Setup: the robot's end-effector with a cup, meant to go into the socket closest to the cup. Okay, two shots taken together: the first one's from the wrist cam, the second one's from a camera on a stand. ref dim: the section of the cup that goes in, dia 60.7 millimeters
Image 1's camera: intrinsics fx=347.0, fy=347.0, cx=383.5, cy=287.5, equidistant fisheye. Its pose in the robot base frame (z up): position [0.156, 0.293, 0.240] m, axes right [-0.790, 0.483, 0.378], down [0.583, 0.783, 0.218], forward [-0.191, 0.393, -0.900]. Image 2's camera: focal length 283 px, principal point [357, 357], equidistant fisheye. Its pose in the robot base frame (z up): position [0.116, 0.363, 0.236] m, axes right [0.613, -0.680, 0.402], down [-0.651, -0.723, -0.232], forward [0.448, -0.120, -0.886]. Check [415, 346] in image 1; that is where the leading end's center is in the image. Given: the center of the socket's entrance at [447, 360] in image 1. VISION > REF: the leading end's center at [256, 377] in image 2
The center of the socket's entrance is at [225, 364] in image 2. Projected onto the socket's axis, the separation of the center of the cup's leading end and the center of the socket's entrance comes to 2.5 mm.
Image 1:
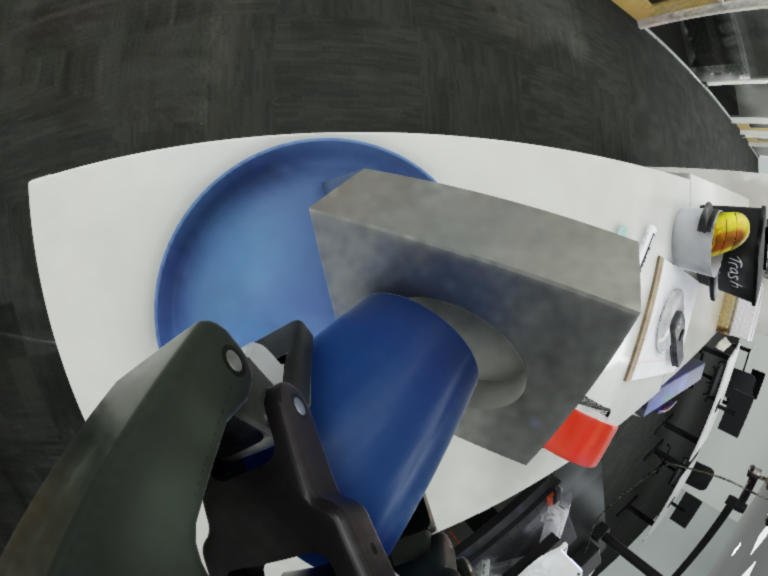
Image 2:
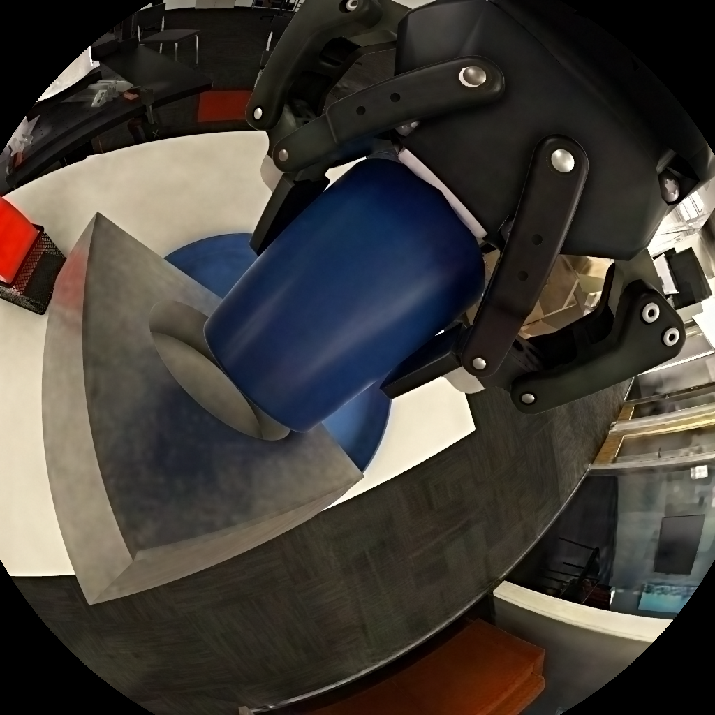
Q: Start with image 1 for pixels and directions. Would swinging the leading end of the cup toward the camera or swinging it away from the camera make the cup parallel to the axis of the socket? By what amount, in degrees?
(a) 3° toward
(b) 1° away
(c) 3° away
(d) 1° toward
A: c
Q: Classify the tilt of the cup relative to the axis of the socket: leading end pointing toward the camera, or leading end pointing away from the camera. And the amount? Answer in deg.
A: 3° toward
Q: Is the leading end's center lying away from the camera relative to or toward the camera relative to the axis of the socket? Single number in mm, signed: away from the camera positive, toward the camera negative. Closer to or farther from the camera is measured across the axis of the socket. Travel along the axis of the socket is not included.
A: -1.0
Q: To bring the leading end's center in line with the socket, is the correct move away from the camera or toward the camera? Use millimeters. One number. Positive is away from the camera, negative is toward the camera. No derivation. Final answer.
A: 1.0
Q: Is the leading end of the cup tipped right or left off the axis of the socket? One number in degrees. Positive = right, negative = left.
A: 4
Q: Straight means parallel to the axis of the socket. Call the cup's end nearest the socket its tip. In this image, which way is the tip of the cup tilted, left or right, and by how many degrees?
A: Right, 4 degrees
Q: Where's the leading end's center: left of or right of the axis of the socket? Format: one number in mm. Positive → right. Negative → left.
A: -13.9
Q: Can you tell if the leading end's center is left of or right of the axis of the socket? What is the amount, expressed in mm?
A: 13.9 mm left
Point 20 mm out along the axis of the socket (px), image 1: [424, 399]
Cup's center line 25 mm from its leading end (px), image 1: [379, 393]
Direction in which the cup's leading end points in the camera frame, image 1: [0.58, -0.62, 0.53]
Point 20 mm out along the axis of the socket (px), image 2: [263, 325]
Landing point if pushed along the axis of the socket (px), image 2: [252, 381]
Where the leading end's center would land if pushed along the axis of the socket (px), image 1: [418, 341]
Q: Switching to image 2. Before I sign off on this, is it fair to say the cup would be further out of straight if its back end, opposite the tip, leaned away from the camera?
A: Yes
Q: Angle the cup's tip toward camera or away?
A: away
